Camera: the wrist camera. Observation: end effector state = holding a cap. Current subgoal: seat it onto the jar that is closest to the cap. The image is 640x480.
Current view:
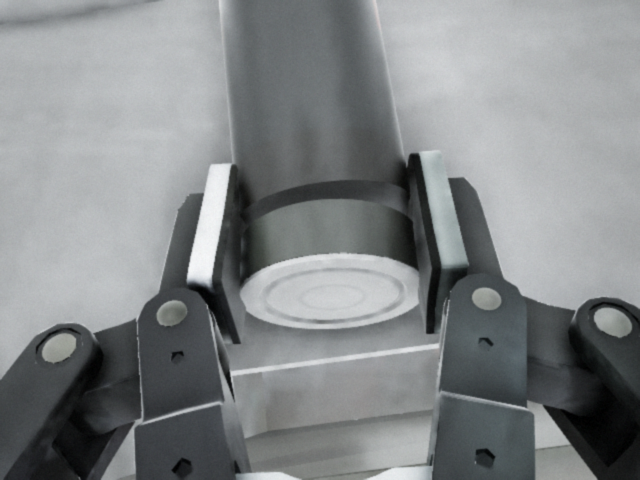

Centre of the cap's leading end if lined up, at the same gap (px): [329, 245]
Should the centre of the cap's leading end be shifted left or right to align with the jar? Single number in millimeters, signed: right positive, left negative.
0
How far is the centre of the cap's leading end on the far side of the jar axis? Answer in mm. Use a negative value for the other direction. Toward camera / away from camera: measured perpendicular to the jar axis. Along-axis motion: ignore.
+1
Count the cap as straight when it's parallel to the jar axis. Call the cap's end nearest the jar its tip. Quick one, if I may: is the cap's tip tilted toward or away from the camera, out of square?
Away
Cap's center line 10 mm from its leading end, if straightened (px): [335, 288]
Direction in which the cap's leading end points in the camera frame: [-0.04, -0.88, 0.46]
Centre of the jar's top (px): [325, 215]
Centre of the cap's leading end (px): [329, 246]
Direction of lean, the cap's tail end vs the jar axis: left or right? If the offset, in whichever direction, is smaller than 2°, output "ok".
Left
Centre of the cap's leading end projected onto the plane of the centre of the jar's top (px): [325, 216]
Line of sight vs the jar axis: 71°
